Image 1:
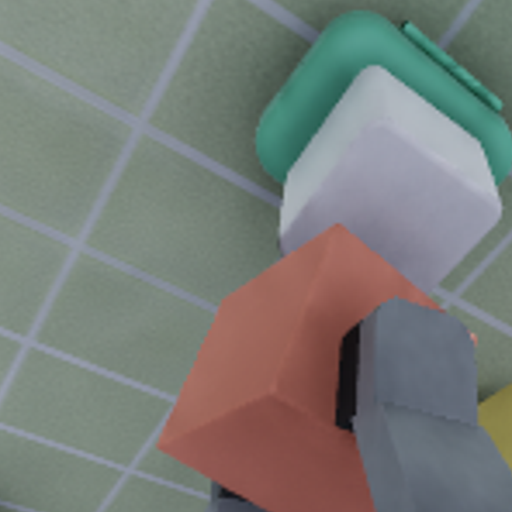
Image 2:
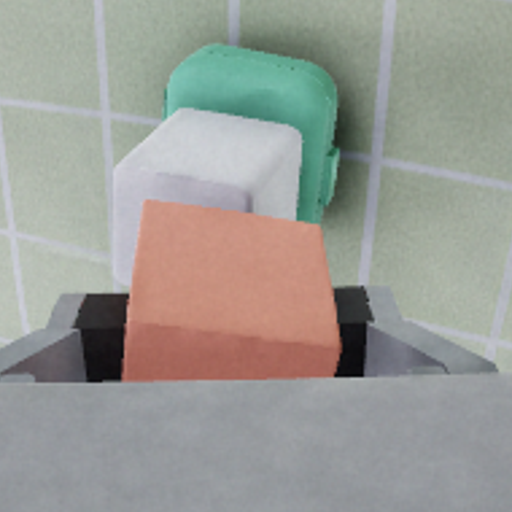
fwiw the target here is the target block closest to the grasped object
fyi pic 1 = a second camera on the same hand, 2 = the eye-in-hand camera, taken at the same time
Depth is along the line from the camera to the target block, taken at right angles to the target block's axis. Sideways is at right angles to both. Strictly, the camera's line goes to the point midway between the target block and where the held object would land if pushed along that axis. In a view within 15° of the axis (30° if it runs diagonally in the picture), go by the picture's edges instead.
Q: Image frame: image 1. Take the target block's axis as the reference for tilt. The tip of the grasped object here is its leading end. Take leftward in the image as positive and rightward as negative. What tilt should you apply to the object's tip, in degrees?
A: 18°
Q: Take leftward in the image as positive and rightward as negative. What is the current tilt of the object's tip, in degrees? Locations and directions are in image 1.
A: -18°
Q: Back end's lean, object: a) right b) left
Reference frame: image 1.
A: b
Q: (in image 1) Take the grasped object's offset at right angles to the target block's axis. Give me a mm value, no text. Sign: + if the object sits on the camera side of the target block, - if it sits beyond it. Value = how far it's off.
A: -10.7
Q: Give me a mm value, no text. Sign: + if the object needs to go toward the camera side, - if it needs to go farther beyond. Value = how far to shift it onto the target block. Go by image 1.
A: 10.7
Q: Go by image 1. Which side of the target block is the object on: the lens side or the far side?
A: the far side
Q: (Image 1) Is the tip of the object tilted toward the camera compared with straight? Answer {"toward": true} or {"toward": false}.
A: {"toward": true}
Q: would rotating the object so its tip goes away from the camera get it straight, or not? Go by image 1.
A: yes
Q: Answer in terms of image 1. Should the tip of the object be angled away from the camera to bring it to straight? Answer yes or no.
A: yes
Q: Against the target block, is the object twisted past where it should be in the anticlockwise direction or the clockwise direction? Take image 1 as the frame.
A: clockwise
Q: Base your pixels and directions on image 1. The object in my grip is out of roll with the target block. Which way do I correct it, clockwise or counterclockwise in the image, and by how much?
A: Counterclockwise, by 8°.
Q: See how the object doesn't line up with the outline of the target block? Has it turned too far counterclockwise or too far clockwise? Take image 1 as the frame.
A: clockwise
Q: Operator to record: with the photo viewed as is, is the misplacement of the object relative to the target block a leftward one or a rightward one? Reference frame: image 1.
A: Leftward
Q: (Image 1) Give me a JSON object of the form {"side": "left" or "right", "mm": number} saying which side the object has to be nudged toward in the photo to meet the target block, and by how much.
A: {"side": "right", "mm": 10.0}
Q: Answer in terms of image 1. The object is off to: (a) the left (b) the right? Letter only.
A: a
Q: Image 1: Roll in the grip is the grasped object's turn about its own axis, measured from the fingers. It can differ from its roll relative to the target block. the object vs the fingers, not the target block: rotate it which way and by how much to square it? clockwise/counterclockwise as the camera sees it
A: counterclockwise, 10°
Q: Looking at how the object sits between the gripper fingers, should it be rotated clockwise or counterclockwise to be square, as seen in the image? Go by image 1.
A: Counterclockwise
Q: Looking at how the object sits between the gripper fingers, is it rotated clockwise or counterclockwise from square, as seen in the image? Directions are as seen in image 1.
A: Clockwise
